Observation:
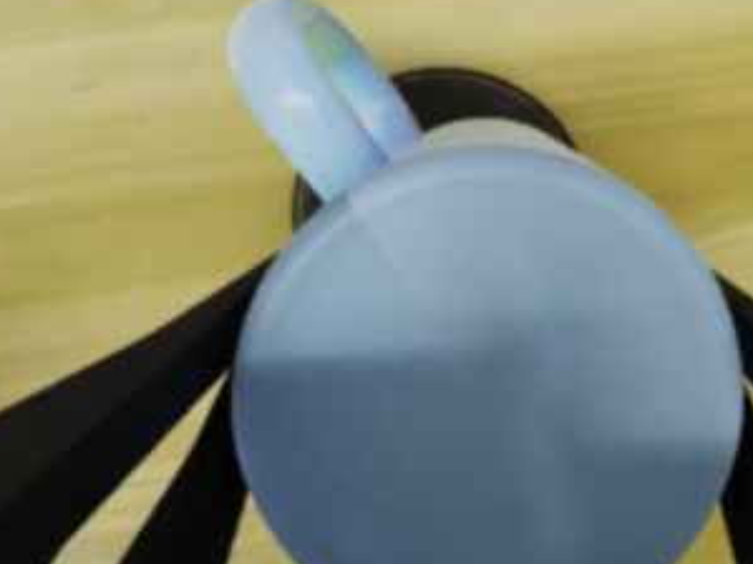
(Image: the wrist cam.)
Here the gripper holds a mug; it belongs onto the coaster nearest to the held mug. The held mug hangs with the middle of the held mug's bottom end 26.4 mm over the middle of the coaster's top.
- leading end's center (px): (485, 243)
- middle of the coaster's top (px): (444, 217)
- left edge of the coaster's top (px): (291, 234)
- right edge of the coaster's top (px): (591, 200)
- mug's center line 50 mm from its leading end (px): (487, 303)
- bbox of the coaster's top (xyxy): [290, 67, 590, 352]
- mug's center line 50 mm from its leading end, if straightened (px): (501, 328)
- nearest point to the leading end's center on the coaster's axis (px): (445, 245)
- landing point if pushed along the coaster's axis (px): (479, 215)
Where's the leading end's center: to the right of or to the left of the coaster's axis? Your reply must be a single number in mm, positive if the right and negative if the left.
12.9
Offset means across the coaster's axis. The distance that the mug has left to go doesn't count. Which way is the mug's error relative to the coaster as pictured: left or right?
Right
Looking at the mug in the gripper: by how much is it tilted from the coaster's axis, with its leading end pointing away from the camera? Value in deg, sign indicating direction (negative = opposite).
7
